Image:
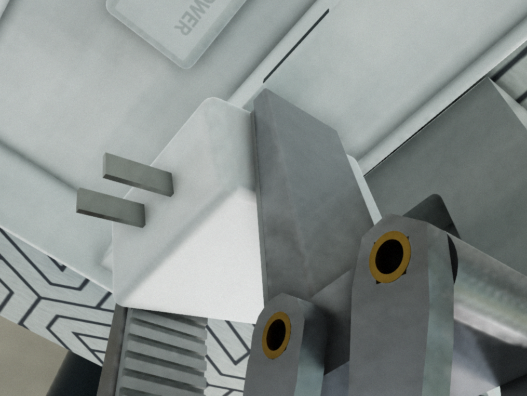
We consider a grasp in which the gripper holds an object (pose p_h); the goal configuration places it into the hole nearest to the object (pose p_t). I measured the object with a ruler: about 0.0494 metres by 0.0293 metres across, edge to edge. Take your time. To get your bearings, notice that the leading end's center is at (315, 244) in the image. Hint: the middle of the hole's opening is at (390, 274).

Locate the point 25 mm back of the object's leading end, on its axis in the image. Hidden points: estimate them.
(248, 225)
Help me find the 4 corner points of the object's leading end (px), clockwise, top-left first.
(256, 246), (357, 157), (395, 240), (274, 328)
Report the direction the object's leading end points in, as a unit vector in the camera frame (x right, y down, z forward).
[0.76, 0.30, 0.57]
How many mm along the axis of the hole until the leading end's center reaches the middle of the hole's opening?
37.0 mm
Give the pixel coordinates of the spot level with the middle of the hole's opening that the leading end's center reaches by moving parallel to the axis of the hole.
(398, 282)
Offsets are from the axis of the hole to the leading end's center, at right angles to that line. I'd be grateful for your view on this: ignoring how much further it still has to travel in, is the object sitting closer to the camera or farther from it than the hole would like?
closer
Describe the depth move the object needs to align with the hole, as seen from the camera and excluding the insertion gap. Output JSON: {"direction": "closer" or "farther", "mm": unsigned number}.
{"direction": "farther", "mm": 4.3}
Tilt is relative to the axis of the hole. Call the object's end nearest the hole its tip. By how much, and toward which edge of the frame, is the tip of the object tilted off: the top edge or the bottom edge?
7° toward the top edge
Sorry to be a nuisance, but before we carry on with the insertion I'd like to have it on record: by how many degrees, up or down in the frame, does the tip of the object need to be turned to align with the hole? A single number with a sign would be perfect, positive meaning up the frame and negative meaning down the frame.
-7°
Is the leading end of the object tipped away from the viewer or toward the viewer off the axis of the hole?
away
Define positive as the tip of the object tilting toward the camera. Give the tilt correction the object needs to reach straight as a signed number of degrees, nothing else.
6
